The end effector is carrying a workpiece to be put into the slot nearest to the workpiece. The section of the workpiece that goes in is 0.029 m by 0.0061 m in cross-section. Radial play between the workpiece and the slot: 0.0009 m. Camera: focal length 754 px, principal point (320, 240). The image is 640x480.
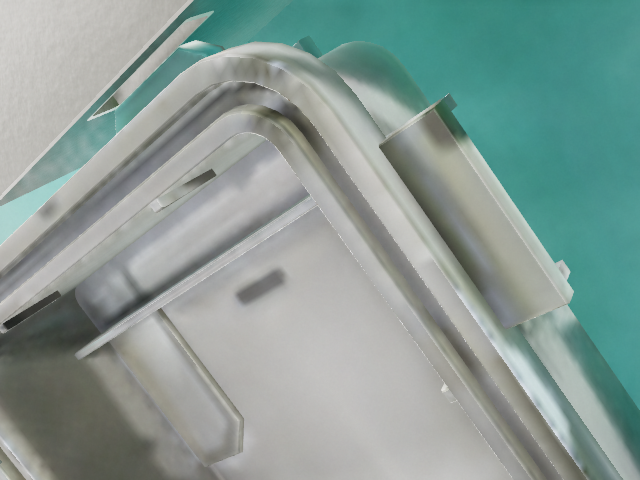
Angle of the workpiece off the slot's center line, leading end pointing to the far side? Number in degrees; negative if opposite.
-0.3
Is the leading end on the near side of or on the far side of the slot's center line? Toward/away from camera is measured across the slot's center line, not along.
near side
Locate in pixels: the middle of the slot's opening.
(147, 68)
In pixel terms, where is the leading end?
(153, 76)
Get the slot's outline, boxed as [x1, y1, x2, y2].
[90, 15, 209, 117]
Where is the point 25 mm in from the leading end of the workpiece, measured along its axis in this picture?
(235, 188)
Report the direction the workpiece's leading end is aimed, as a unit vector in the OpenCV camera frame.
[-0.58, -0.81, -0.10]
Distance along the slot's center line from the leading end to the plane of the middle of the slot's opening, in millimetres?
2.1 mm
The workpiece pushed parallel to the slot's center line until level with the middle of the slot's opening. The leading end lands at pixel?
(146, 66)
